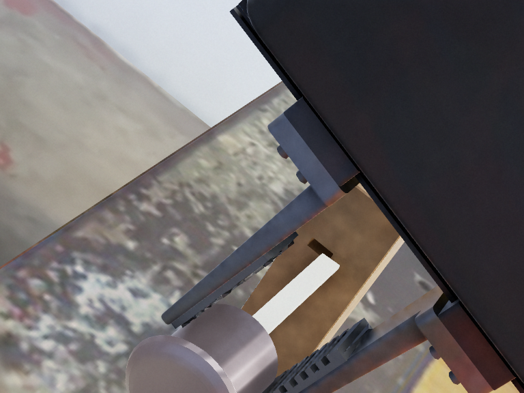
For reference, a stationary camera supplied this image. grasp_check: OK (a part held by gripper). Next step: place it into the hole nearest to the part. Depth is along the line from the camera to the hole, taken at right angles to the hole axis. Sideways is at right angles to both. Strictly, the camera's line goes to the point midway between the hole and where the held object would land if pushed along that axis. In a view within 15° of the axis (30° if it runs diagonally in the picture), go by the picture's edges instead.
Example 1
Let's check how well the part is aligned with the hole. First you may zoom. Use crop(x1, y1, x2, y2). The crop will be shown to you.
crop(270, 200, 380, 310)
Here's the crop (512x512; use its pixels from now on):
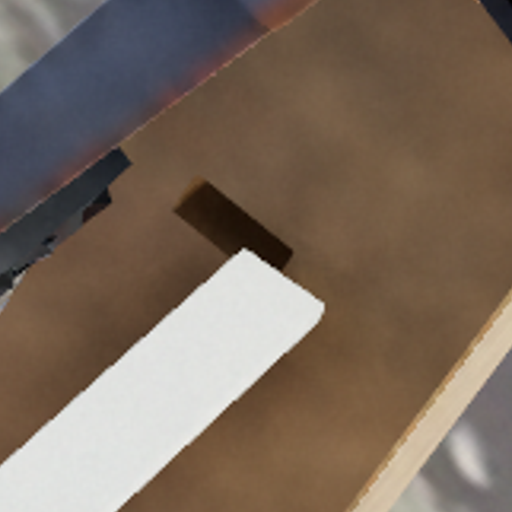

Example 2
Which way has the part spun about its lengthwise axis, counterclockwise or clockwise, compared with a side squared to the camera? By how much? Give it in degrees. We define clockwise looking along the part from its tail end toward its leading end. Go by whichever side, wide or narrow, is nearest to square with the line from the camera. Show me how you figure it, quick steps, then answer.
Across its leading end, its midline runs from [239, 256] to [321, 314]
Square to the camera, that would run from [245, 247] to [315, 323]
So it's rolled about 16° counterclockwise
Answer: 16° counterclockwise

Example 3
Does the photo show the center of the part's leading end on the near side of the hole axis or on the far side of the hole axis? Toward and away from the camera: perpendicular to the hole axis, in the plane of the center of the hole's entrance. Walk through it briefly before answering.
Leading end at [280, 285], hole at [232, 230]
Gap along the axis ≈ 3.1 mm
Pushed straight in, it lands at [297, 269]
Its miss has a component of 20.8 px to the near side
Scale that way ≈ 12.03 px/mm
Offset = 20.8 / 12.03 = 1.7 mm
Answer: near side

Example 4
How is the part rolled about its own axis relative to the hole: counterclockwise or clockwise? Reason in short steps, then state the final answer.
Across its leading end, its midline runs from [239, 256] to [321, 314]
Matched to the hole, that would run from [241, 252] to [319, 317]
So it's rolled about 6° counterclockwise
Answer: counterclockwise

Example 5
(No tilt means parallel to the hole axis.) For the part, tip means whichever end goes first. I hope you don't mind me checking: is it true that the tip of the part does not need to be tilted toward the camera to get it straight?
Yes

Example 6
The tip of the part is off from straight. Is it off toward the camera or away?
toward
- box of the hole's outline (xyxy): [170, 172, 295, 288]
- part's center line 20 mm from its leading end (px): [143, 410]
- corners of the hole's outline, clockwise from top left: [196, 172], [295, 251], [268, 288], [170, 210]
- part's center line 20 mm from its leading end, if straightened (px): [167, 391]
